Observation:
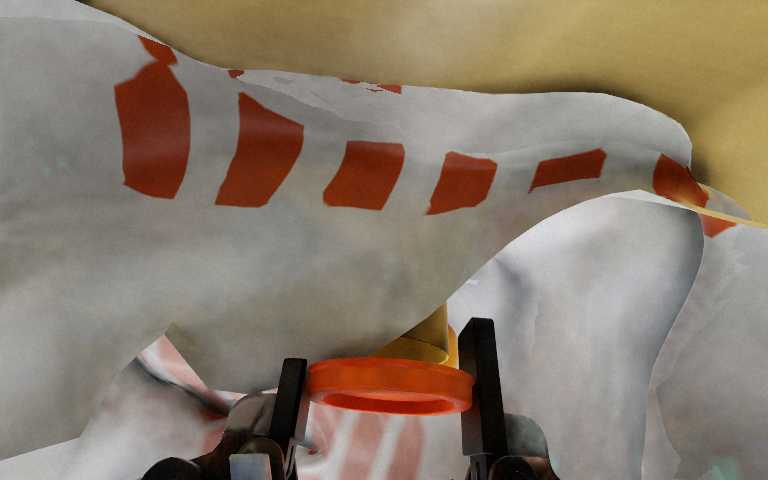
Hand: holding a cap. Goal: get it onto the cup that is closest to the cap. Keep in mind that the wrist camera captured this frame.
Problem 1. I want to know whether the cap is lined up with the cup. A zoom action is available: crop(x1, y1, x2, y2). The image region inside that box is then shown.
crop(240, 140, 560, 460)
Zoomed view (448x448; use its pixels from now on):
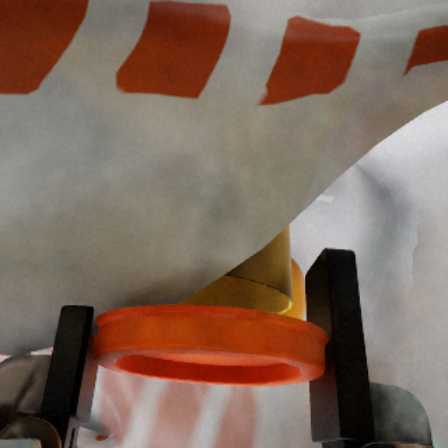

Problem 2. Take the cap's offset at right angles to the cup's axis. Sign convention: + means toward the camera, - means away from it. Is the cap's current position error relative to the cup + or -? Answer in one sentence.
The error is +.

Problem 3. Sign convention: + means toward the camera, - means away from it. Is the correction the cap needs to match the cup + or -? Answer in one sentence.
The correction is -.

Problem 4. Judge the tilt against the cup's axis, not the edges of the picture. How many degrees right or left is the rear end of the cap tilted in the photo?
4° right.

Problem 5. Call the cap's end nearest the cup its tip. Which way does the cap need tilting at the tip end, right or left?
Right

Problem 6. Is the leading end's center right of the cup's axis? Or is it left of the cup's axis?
Right

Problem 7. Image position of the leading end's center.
(209, 332)

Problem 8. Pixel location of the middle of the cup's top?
(205, 297)

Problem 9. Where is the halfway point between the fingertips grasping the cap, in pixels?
(214, 241)

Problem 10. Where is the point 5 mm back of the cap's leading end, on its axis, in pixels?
(208, 356)

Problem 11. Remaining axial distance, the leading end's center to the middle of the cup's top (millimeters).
12.3 mm

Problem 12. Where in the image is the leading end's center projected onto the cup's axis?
(201, 346)

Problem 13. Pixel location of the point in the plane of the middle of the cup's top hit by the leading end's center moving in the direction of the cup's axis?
(214, 278)
